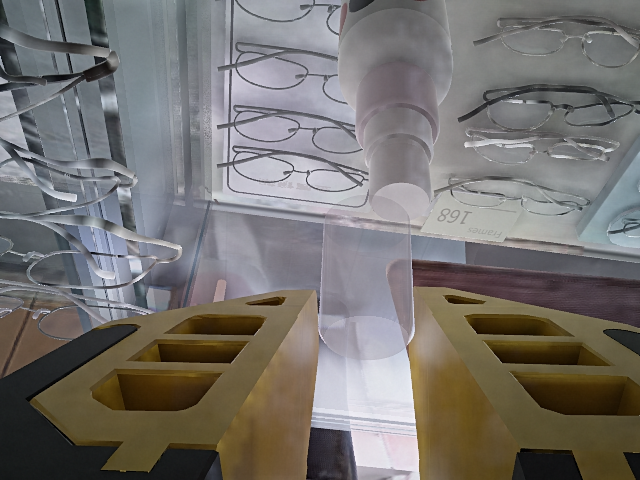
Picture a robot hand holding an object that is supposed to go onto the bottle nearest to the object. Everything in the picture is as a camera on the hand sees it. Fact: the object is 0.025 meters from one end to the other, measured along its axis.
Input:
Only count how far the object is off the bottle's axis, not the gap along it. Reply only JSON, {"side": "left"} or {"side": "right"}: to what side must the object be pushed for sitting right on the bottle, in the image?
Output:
{"side": "right"}

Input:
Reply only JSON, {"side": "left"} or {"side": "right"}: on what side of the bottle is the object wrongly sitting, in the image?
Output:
{"side": "left"}

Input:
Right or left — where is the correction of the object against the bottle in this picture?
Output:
Right

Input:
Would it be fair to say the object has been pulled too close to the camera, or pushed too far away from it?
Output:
pulled

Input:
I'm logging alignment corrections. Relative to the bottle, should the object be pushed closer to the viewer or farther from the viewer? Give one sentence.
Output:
It should be pushed farther from the viewer.

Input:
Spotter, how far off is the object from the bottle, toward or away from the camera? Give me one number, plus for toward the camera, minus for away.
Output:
+3 mm
